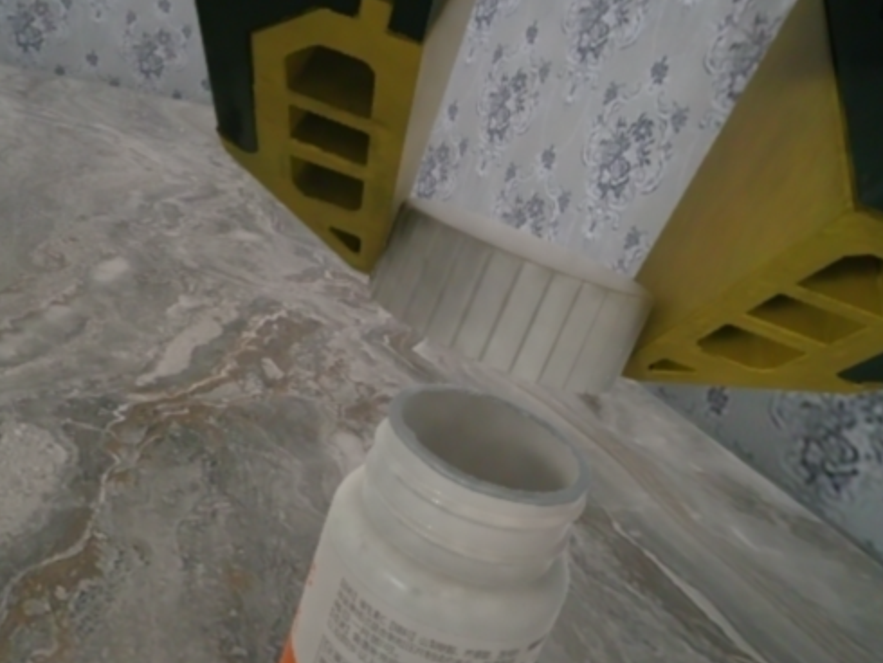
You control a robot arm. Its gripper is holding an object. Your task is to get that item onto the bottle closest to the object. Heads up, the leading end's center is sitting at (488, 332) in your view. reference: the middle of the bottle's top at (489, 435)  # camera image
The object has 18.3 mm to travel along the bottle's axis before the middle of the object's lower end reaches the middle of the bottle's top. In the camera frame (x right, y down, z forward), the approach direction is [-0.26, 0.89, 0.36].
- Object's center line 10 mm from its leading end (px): (513, 274)
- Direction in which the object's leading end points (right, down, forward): [-0.34, 0.90, 0.26]
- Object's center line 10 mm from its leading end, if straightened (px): (509, 274)
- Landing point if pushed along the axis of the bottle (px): (451, 428)

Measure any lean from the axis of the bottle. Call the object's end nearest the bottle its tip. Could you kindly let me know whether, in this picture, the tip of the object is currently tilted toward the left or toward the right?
The tip is tilted toward the left.

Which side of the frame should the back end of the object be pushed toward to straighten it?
Left

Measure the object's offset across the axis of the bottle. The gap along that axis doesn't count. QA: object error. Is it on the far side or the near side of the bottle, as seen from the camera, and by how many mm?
Near side, 3.2 mm

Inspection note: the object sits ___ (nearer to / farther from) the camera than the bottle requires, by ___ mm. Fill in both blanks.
Nearer to, 3.2 mm

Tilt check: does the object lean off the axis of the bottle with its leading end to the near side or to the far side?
Near side

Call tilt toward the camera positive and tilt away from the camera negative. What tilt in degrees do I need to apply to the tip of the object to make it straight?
-7.1°
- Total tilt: 7.5 degrees
